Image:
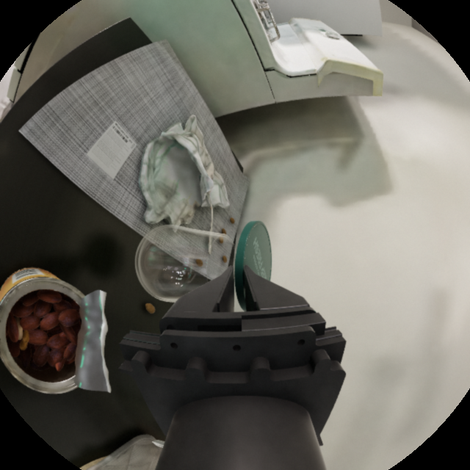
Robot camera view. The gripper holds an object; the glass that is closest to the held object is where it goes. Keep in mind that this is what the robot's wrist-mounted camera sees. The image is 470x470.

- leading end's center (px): [253, 266]
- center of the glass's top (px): [224, 268]
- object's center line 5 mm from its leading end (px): [258, 267]
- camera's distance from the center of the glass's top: 19.9 cm
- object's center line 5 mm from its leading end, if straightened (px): [258, 267]
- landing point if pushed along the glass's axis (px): [224, 265]
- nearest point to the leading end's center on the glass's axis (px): [253, 269]

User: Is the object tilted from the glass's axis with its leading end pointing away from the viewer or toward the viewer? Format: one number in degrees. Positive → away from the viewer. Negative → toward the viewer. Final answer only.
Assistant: +1

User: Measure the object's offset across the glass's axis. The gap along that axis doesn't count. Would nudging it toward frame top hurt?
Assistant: Yes

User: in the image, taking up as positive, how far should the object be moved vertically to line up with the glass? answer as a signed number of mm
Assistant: -2.6 mm
